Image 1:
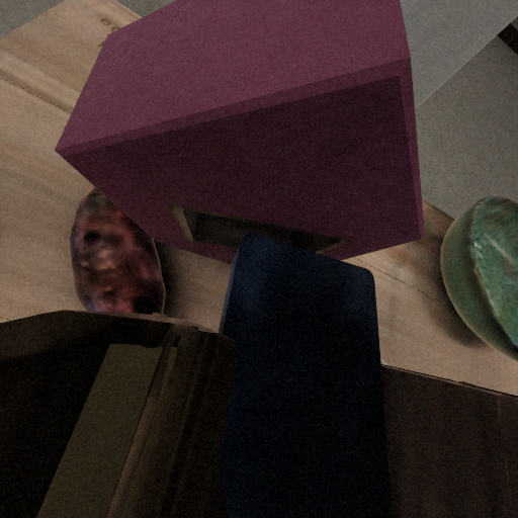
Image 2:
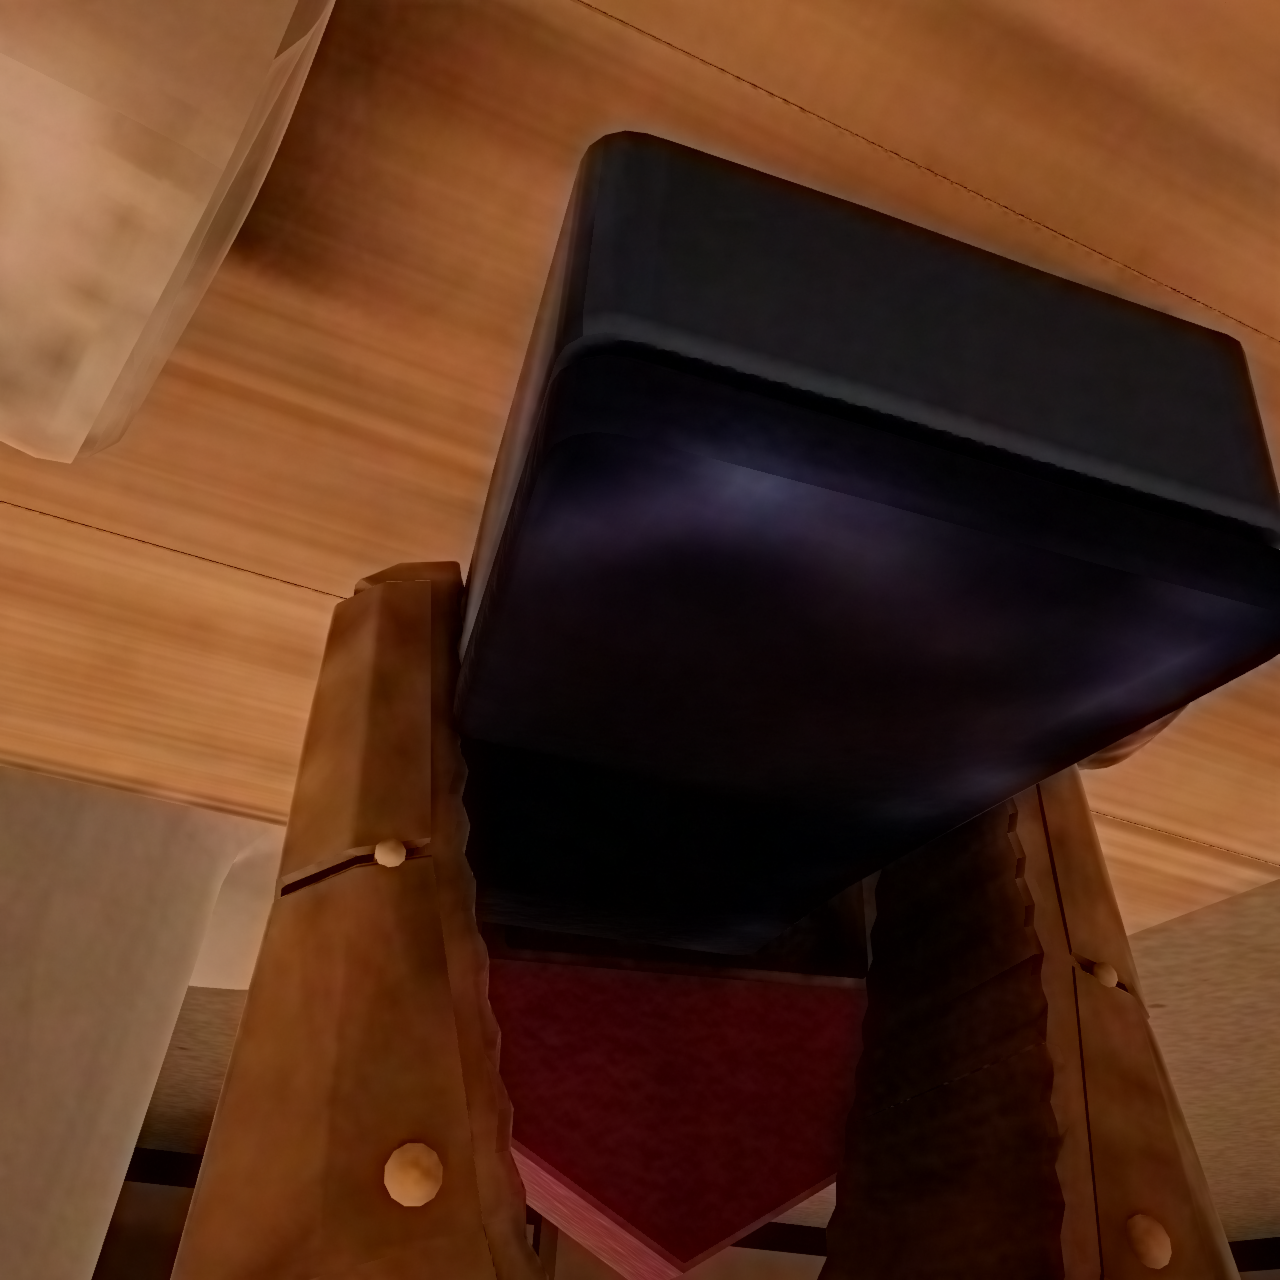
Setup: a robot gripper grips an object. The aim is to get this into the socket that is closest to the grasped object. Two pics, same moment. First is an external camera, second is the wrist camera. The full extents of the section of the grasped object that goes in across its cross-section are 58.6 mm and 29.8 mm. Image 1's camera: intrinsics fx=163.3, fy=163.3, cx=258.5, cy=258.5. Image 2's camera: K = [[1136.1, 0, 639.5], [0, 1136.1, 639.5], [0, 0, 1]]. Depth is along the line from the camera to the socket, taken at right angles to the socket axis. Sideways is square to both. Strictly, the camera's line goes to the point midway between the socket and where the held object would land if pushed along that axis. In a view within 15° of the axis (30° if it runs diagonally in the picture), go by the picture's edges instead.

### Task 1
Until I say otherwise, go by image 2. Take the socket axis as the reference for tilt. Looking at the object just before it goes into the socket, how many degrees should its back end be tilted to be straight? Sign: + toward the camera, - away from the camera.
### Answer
-3.0°
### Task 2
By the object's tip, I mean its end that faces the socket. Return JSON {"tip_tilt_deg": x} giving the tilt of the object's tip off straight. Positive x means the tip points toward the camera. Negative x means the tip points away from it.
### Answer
{"tip_tilt_deg": -3.0}
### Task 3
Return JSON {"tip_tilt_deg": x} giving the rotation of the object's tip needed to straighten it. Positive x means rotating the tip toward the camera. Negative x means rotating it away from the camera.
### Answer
{"tip_tilt_deg": 3.0}
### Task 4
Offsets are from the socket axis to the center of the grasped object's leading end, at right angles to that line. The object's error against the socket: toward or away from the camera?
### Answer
Toward
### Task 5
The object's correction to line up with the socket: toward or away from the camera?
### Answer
Away
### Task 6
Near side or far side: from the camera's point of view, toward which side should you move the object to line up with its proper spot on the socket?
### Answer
Far side
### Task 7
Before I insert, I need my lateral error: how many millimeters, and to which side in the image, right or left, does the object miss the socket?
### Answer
18 mm, left
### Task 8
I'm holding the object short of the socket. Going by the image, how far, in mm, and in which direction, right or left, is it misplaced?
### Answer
18 mm, left
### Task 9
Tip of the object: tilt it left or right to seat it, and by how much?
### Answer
Right by 8.8°
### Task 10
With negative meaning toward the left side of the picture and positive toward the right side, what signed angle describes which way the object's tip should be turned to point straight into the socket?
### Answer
+8.8°
